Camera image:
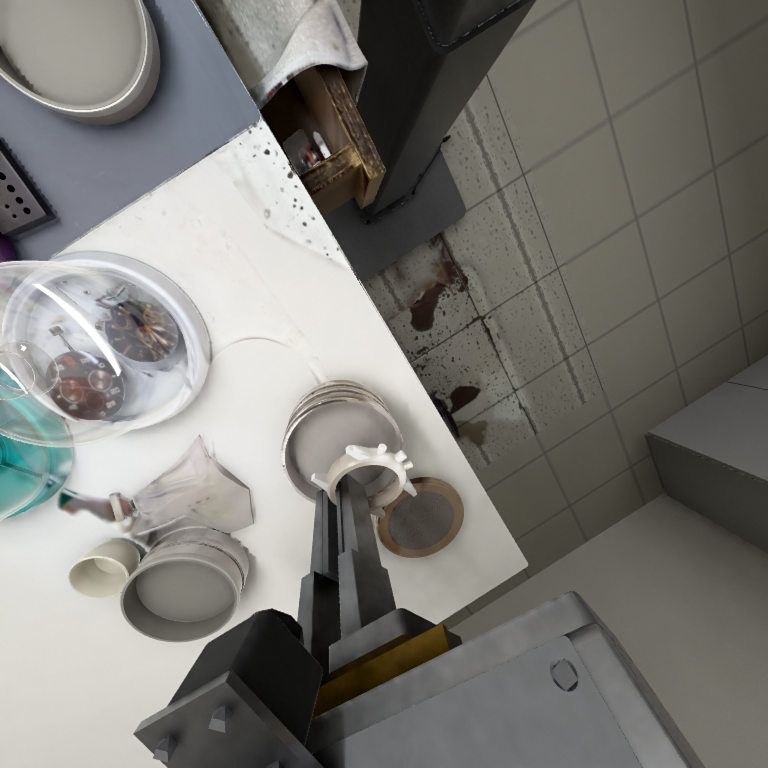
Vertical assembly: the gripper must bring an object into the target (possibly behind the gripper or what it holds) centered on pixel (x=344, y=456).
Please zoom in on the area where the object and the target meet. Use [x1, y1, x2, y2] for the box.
[240, 310, 490, 560]
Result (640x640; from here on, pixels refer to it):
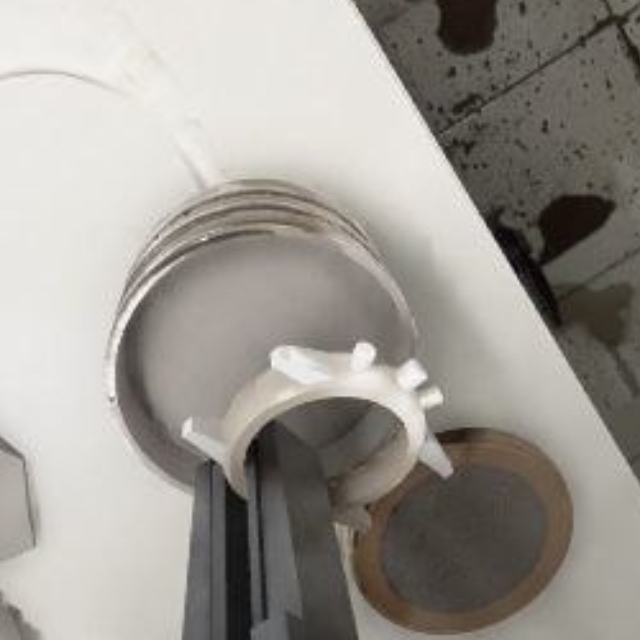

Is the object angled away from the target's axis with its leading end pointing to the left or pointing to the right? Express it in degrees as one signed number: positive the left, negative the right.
0

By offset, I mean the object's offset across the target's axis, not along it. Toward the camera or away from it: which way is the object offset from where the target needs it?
Away

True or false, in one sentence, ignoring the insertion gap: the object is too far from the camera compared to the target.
True, it is too far from the camera.

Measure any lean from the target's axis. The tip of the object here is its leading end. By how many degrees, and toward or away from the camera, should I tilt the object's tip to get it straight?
17 degrees, away from the camera.

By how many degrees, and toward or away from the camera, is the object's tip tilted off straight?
17 degrees, toward the camera.

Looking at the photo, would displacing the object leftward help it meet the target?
Yes

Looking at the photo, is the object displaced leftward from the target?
No

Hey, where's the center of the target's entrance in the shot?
(266, 373)

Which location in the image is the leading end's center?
(321, 420)

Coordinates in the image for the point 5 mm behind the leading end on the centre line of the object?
(324, 439)

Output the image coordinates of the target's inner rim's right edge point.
(410, 350)

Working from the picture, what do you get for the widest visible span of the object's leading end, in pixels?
196

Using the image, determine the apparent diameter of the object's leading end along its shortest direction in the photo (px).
131

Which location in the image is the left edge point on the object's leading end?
(223, 437)

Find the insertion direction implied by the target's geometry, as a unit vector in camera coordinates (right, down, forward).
[-0.16, -0.26, 0.95]

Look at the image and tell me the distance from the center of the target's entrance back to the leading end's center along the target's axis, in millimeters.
16

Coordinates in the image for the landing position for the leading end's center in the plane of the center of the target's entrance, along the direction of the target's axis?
(314, 381)
